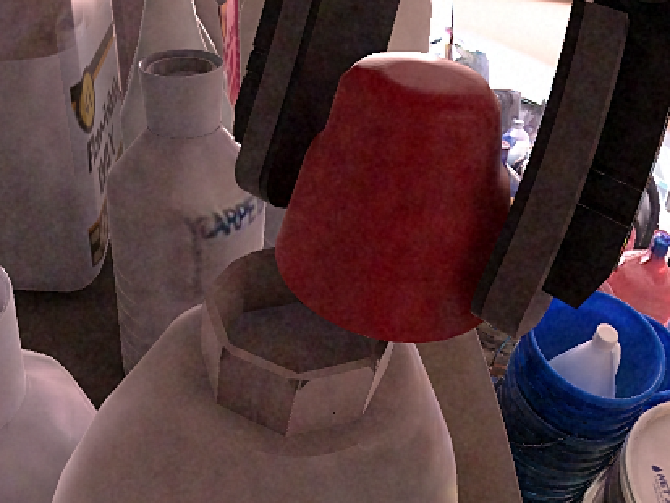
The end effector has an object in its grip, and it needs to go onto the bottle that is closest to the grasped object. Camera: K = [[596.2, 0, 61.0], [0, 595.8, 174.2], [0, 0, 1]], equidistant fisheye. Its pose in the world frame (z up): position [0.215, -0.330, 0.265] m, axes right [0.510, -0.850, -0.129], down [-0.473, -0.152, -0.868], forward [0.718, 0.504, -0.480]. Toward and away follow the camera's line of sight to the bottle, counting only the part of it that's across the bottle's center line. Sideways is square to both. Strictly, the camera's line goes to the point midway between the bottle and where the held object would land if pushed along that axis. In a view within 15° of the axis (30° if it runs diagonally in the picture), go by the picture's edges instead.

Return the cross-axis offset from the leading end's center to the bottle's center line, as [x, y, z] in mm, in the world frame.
[-9.7, 11.0, 0.0]
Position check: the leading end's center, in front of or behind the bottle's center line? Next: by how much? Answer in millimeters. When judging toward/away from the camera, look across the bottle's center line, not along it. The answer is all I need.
behind, 9.4 mm
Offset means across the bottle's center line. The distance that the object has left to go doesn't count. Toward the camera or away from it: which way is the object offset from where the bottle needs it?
Away
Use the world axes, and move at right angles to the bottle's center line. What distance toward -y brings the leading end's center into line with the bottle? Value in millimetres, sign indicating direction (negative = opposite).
-11.0
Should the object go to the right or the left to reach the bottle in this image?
The left
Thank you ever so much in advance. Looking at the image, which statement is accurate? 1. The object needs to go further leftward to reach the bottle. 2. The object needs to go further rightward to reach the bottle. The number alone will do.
1
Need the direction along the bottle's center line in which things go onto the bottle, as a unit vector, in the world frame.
[0.00, 0.00, -1.00]
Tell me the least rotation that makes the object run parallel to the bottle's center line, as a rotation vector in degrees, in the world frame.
[0, 1, 0]
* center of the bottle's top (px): (304, 303)
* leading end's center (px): (390, 260)
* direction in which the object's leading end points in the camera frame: [0.13, 0.86, 0.49]
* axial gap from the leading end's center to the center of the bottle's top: 2.9 mm
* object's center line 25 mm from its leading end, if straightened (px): (418, 97)
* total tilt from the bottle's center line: 1°
